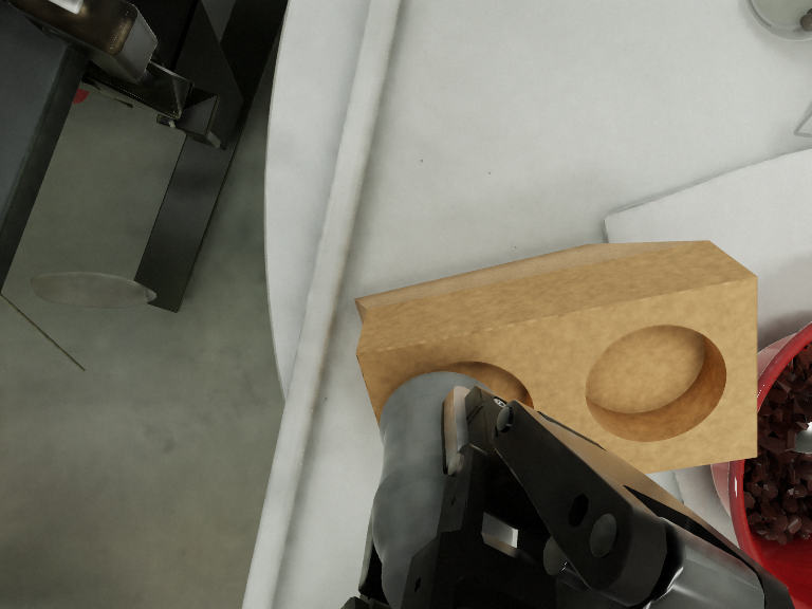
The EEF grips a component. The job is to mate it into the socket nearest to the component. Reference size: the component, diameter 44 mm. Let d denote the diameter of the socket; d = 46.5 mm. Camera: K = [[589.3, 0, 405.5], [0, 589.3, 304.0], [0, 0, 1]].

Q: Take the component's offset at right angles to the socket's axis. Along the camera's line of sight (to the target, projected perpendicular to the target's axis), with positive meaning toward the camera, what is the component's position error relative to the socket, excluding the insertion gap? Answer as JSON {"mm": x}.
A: {"mm": 1.9}
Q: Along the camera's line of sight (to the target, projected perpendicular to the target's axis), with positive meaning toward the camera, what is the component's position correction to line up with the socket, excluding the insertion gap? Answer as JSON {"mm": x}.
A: {"mm": -1.9}
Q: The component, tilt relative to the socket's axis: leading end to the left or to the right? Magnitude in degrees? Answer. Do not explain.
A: 1 degree right
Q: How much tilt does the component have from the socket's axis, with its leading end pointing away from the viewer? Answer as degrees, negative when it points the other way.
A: +4
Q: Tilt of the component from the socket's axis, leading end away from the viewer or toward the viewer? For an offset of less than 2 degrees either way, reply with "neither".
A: away
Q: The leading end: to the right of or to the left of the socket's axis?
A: left
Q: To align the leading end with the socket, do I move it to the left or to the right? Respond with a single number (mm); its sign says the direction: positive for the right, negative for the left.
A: +8.7
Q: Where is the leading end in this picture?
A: (443, 427)
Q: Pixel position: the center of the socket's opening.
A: (468, 418)
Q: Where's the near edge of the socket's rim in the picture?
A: (465, 361)
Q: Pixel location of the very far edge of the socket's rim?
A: (470, 470)
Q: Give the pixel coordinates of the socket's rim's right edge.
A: (534, 415)
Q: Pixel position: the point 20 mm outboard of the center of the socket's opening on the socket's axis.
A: (471, 454)
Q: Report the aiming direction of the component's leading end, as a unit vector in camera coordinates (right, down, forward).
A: [0.07, -0.36, 0.93]
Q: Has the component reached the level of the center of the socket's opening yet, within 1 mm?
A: no
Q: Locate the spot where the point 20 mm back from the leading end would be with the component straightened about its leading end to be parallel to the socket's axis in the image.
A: (444, 466)
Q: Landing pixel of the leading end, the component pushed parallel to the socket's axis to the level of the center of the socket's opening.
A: (443, 414)
